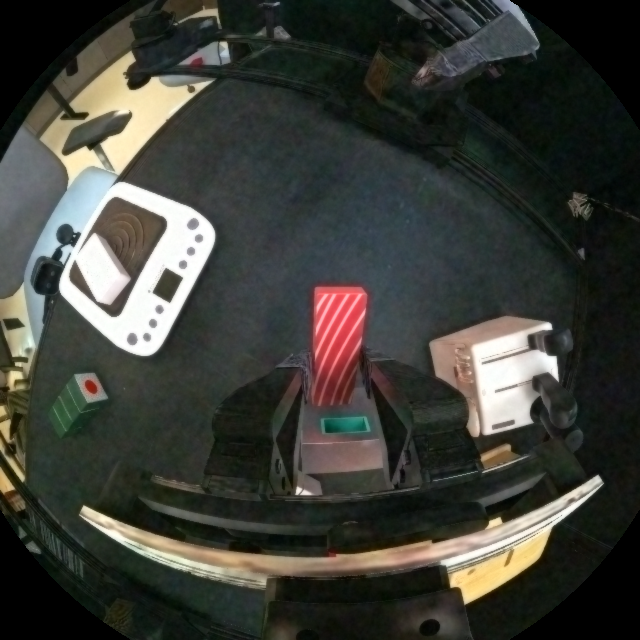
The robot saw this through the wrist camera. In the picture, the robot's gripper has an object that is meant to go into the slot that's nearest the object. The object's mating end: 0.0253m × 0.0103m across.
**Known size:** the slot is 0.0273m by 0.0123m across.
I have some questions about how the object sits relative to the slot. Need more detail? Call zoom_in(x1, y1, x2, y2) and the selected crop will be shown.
zoom_in(200, 290, 460, 550)
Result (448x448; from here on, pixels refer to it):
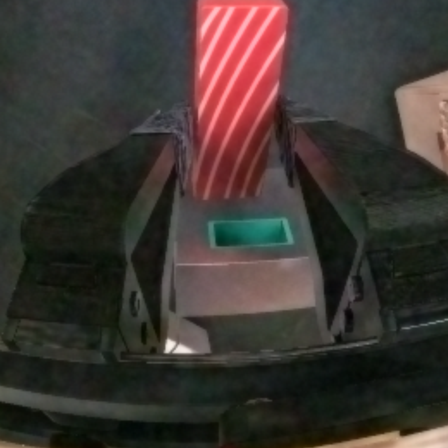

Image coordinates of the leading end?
[226, 189]

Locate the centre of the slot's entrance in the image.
[250, 233]

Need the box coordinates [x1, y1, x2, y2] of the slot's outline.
[213, 219, 288, 246]

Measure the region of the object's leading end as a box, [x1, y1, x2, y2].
[191, 178, 261, 201]

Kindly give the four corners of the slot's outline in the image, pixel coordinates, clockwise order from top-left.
[213, 223], [281, 219], [288, 242], [216, 246]

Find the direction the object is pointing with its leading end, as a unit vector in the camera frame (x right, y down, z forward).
[-0.04, 0.89, 0.46]

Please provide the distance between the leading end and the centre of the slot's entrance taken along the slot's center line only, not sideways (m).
0.0137

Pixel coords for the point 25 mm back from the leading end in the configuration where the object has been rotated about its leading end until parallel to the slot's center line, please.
[231, 136]

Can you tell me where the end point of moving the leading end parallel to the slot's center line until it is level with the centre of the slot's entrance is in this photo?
[224, 214]

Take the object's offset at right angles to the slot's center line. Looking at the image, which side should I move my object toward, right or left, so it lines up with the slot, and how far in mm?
Right, 11.0 mm

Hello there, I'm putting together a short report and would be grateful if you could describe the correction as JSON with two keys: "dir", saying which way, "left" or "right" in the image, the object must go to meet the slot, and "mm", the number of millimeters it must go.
{"dir": "right", "mm": 11.0}

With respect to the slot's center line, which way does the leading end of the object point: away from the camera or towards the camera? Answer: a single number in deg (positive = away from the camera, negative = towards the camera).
3

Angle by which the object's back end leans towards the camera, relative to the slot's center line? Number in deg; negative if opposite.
3

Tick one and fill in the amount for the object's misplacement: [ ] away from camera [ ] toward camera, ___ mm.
Away from camera, 8.5 mm

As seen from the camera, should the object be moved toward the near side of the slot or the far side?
near

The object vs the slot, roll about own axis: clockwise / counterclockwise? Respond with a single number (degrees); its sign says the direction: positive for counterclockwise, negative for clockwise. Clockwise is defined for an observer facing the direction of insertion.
2

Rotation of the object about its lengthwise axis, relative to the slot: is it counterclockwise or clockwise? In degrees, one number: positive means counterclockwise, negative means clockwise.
2

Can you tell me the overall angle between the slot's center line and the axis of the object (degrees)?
3
